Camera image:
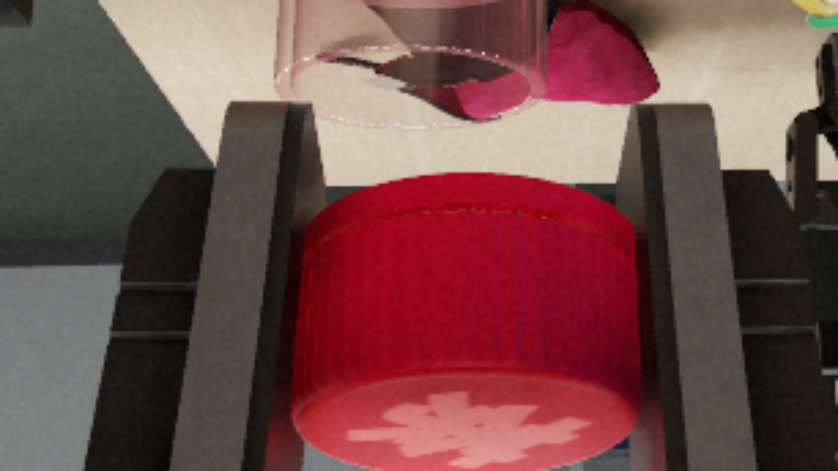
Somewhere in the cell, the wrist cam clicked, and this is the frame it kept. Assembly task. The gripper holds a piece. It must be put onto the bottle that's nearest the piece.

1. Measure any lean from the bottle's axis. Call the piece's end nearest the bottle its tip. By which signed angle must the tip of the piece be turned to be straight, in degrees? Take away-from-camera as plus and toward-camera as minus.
-13°

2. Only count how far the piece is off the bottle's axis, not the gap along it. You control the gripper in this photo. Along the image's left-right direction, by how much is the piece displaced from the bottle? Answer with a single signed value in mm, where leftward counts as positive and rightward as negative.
-5 mm

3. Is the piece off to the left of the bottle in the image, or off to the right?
It's off to the right.
